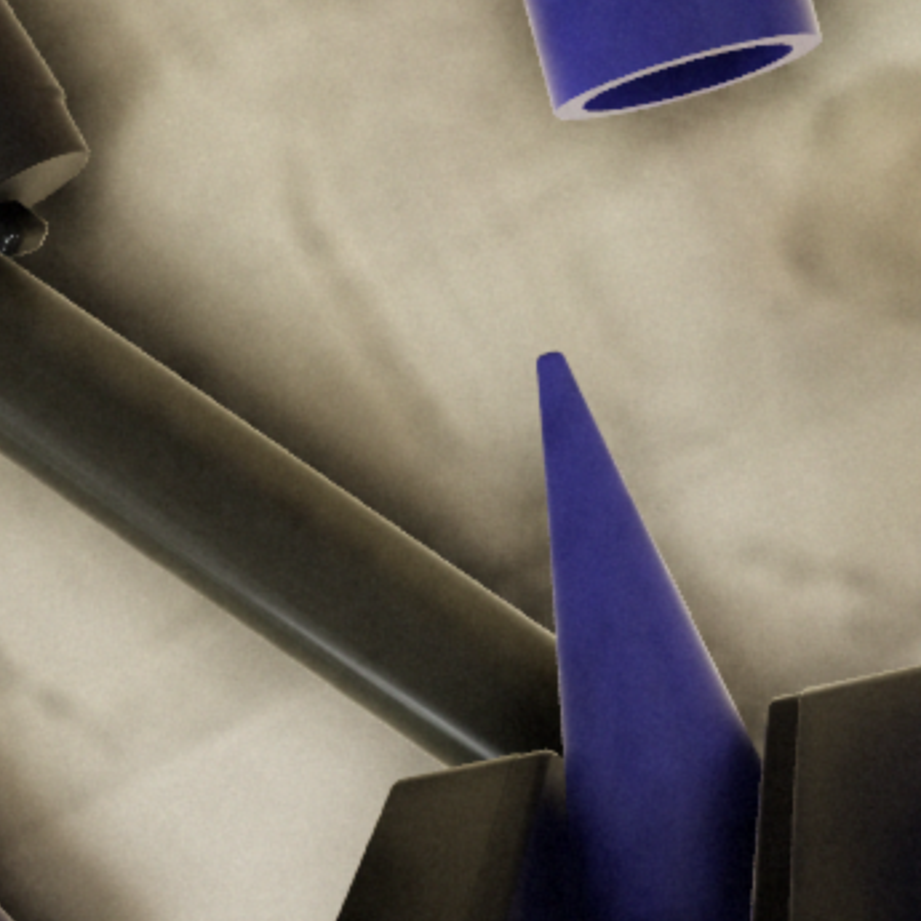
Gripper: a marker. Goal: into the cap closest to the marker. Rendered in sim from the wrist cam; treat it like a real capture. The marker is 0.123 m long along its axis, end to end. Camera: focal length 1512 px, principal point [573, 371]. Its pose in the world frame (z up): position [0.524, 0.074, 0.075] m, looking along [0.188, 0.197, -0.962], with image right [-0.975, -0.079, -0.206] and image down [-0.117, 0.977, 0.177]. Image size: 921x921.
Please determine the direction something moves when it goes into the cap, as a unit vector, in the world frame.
[0.36, -0.93, -0.10]

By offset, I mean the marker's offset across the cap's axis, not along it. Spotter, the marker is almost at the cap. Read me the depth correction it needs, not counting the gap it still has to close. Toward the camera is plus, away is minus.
-8 mm

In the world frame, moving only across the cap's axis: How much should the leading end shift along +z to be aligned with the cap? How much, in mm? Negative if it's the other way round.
-9

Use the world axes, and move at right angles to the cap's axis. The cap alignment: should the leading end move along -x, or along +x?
-x

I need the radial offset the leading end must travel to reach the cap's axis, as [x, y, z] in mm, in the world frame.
[-6.4, -1.5, -9.5]

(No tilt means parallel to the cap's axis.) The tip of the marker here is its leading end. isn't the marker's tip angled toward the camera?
no

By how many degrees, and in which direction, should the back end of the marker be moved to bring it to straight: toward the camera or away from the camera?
6.0°, away from the camera

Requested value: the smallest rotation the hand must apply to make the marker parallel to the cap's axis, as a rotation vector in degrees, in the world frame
[-6, -2, -2]
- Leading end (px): [548, 352]
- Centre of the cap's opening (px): [687, 78]
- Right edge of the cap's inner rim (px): [794, 49]
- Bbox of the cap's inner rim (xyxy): [582, 43, 793, 111]
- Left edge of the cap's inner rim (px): [581, 108]
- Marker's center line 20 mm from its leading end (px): [688, 874]
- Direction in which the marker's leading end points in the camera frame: [-0.26, -0.96, 0.08]
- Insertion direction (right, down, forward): [-0.26, -0.97, -0.02]
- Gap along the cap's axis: 10 mm
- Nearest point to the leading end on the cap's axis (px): [745, 298]
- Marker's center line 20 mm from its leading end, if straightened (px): [683, 857]
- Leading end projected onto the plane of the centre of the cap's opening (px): [481, 103]
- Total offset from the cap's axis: 12 mm
